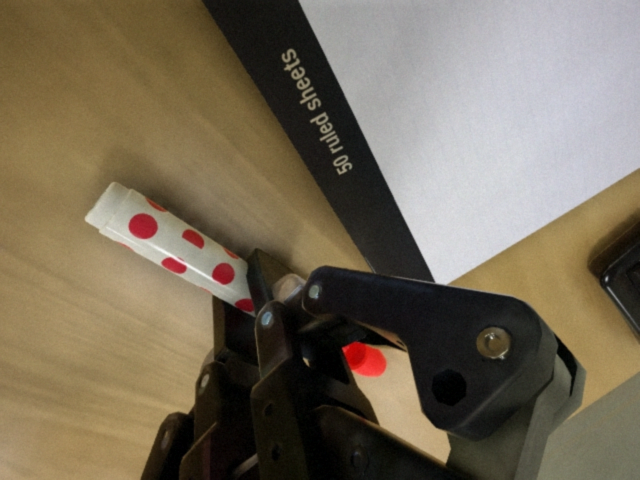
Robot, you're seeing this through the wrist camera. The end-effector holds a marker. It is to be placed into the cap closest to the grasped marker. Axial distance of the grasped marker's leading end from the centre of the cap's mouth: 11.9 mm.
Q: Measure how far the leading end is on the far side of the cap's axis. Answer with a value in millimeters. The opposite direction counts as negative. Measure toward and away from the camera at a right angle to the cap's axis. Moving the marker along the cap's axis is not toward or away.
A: -3.6
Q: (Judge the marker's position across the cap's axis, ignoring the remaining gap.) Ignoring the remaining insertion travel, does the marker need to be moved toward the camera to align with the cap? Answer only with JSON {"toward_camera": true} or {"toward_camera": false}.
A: {"toward_camera": false}
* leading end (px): (345, 346)
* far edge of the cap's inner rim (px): (347, 348)
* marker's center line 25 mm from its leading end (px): (310, 325)
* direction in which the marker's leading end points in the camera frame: [0.67, 0.53, 0.51]
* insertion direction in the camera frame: [0.68, 0.53, 0.51]
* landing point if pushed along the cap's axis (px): (360, 355)
